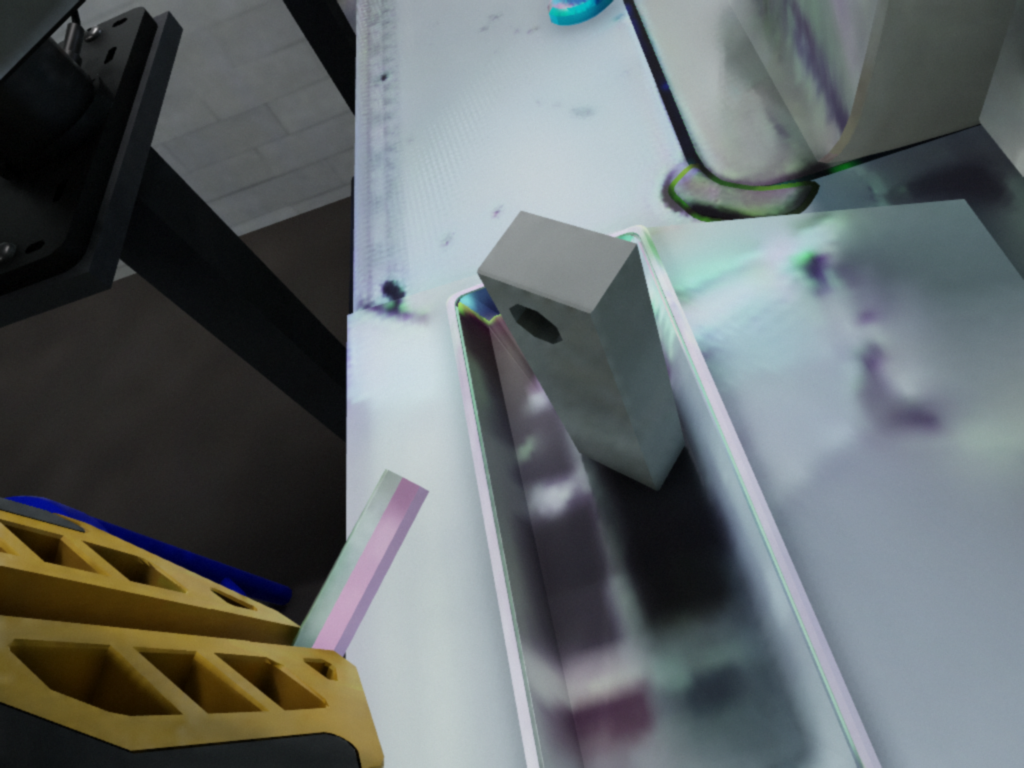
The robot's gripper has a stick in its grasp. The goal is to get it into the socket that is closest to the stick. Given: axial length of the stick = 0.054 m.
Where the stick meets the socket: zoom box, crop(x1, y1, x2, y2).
crop(170, 120, 720, 670)
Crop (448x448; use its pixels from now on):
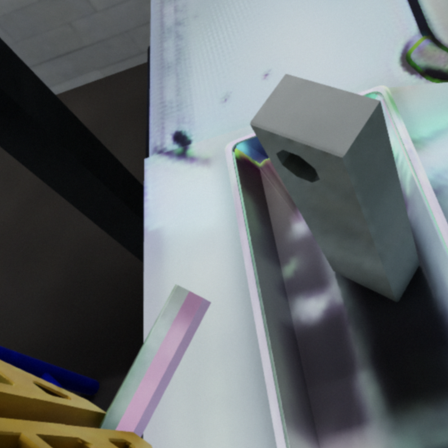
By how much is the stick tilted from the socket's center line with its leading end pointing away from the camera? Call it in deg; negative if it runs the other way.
-3
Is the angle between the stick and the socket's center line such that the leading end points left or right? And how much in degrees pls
Left, 7°
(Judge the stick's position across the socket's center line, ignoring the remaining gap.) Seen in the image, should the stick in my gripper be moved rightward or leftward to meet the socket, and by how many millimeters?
Rightward, 2.9 mm
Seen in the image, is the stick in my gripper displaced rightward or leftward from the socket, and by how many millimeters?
Leftward, 2.9 mm
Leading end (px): [193, 293]
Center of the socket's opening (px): [297, 166]
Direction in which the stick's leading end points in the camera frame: [0.44, -0.87, 0.22]
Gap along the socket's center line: 34.5 mm
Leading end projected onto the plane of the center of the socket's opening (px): [287, 157]
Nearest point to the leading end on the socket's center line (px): [205, 301]
